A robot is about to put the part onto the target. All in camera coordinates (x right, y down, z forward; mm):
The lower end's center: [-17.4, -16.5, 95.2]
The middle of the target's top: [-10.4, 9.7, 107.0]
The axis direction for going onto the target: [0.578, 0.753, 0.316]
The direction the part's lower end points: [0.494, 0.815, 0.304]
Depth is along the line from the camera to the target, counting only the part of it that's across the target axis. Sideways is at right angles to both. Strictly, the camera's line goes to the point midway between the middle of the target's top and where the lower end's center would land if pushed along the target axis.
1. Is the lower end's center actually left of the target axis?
No

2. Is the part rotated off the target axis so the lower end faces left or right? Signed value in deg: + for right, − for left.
-6.0

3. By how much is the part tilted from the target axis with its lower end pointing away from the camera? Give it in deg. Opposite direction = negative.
0.0

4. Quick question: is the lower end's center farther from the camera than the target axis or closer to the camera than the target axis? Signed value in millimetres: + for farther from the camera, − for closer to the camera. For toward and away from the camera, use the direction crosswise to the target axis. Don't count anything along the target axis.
-4.2
